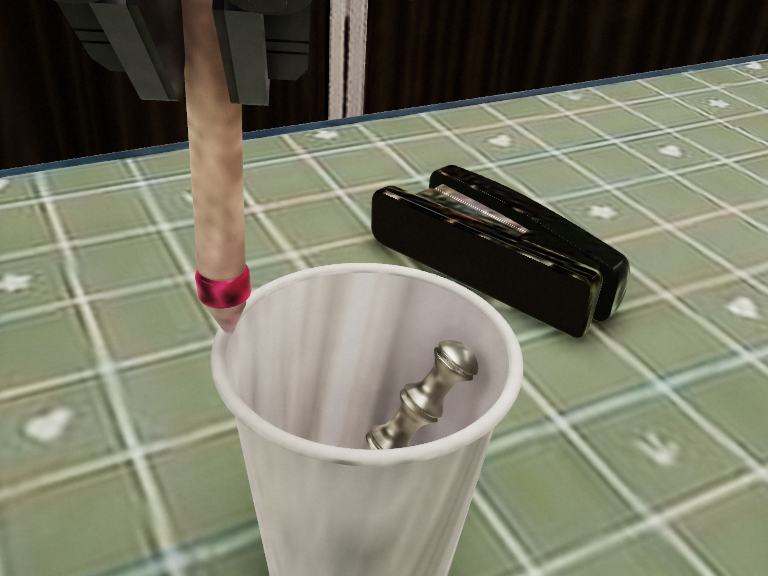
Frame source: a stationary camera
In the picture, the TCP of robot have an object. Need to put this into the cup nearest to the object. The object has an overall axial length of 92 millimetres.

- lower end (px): (229, 335)
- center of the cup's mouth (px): (368, 343)
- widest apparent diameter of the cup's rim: 289 px
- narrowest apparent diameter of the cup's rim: 180 px
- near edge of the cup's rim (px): (382, 448)
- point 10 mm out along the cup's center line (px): (370, 309)
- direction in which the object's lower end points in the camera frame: [-0.06, 0.83, 0.56]
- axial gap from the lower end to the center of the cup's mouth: 1 mm
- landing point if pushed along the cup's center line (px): (229, 338)

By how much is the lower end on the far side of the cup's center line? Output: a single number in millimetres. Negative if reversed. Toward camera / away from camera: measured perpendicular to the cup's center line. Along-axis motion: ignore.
3

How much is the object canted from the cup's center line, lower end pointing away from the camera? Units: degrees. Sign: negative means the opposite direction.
0

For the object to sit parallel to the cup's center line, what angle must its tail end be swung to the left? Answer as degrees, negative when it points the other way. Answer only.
1

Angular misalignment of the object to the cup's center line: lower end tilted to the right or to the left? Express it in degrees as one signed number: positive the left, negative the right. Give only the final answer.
1
